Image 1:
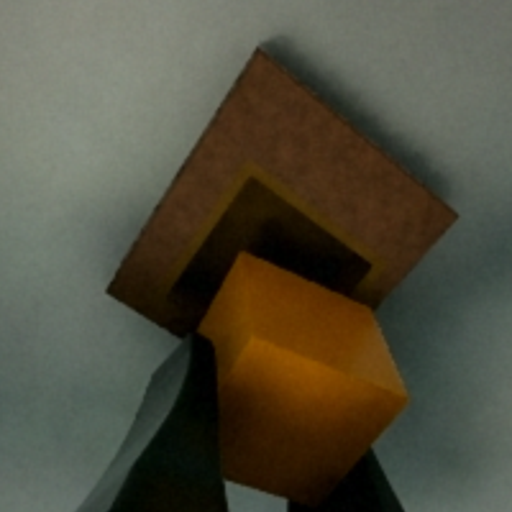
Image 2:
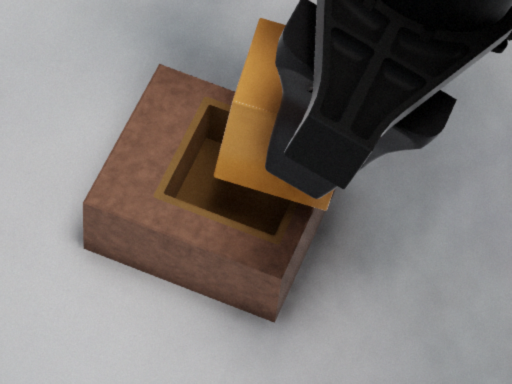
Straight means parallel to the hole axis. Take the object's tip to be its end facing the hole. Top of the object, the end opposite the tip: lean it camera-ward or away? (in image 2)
Camera-ward
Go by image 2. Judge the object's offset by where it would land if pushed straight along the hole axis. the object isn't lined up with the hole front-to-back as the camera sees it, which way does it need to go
forward, toward the camera
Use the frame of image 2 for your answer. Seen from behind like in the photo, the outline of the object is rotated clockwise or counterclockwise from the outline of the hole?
counterclockwise
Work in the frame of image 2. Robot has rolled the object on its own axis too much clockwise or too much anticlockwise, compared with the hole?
anticlockwise
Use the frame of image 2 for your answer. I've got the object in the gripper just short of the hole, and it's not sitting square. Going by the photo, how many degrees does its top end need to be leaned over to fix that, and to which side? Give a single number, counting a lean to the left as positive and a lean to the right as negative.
6°
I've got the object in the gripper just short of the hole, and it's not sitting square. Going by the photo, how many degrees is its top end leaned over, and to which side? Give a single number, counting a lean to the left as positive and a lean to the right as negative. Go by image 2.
-6°
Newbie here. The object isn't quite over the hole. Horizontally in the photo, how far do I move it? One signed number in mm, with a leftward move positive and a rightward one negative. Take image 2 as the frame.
+13.2 mm
